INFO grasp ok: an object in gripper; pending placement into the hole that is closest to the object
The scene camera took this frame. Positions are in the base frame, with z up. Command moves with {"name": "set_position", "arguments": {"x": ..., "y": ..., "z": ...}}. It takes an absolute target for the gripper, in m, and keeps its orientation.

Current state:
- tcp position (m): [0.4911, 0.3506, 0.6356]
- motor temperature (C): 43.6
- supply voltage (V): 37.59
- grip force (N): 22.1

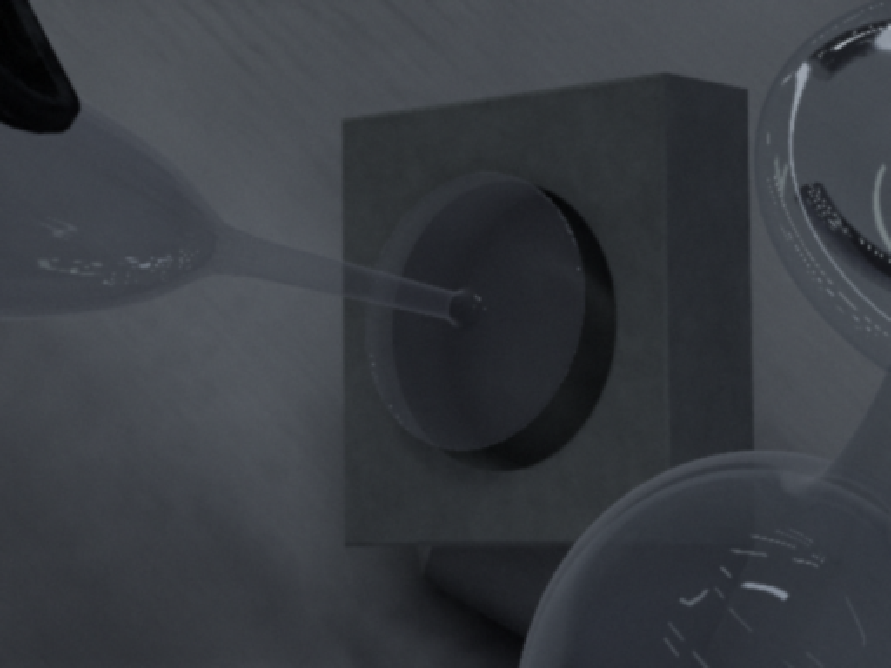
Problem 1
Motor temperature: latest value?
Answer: 43.6 C
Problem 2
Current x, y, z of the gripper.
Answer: [0.4911, 0.3506, 0.6356]
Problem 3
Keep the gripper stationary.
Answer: {"name": "set_position", "arguments": {"x": 0.4911, "y": 0.3506, "z": 0.6356}}
